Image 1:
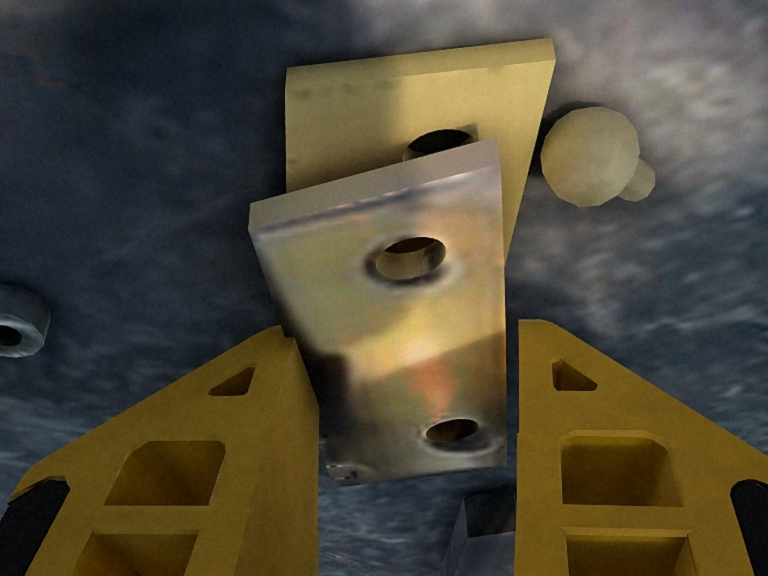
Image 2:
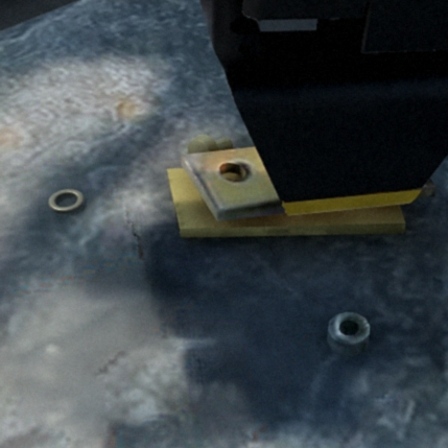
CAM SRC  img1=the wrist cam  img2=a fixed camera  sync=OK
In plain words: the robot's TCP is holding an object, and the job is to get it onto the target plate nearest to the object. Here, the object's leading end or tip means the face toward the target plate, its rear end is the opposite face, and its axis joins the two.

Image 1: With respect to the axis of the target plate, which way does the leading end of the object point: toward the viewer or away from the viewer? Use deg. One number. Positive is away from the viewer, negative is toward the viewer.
-1

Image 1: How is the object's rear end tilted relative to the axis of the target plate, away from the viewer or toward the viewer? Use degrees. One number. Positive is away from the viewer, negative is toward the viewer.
1

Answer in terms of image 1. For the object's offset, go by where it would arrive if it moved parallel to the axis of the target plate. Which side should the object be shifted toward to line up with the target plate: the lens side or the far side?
the lens side

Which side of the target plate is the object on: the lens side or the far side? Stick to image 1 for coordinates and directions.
the far side

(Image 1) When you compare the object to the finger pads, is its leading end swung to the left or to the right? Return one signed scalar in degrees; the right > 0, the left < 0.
-4

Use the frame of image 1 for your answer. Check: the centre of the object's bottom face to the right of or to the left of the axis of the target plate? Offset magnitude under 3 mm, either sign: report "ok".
ok

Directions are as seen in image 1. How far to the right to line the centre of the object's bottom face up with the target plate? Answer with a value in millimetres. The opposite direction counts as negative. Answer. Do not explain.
-0.5

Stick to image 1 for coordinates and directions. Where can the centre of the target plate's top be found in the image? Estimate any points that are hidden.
(392, 280)

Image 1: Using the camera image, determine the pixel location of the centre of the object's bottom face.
(397, 341)

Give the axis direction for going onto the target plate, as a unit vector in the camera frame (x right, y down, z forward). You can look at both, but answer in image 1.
[-0.01, -0.79, 0.62]

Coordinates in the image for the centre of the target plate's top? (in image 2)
(284, 194)

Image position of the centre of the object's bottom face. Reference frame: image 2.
(308, 180)

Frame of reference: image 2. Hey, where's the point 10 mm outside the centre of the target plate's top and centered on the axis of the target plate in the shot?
(284, 168)

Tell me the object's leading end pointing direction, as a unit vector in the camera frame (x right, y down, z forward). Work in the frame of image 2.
[-0.11, 0.75, 0.65]

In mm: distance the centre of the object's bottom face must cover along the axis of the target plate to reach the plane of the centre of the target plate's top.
4.4 mm

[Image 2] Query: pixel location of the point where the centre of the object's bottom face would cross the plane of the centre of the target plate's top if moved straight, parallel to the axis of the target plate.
(308, 191)

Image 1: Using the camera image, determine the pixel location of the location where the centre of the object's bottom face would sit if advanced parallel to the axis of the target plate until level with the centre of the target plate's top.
(396, 314)
